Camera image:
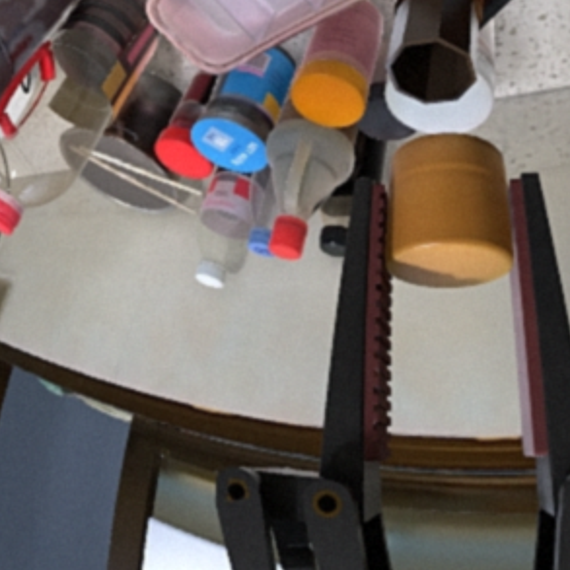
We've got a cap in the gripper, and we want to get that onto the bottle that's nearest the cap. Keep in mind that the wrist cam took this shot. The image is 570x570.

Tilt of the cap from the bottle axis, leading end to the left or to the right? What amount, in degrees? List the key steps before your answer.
Leading end at [447, 165]
30 mm back along its center line: [449, 262]
If it were straight, that would be at [440, 258]
The difference has a component of 9.4 px to the right
At about 3.88 px/mm, that's 9.4 / 3.88 = 2.4 mm
Its rear end leans asin(2.4 / 30) = 5° that way, so its leading end points to the left
So: Left, 5°

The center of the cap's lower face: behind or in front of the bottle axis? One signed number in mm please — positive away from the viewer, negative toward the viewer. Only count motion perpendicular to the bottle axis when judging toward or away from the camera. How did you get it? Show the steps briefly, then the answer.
Leading end at [447, 165], bottle at [431, 73]
Gap along the axis ≈ 25.2 mm
Pushed straight on, it lands at [451, 101]
Its miss has a component of 26.2 px away from the viewer
Scale that way ≈ 2.24 px/mm
Offset = 26.2 / 2.24 = 11.7 mm
So: 11.7

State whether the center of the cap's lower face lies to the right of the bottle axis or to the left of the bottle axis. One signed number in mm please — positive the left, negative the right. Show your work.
Leading end at [447, 165], bottle at [431, 73]
Gap along the axis ≈ 25.2 mm
Pushed straight on, it lands at [451, 101]
Its miss has a component of 23.1 px to the right
Scale that way ≈ 3.19 px/mm
Offset = 23.1 / 3.19 = 7.2 mm
So: -7.2

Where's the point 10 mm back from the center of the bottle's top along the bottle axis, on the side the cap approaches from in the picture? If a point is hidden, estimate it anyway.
[428, 97]
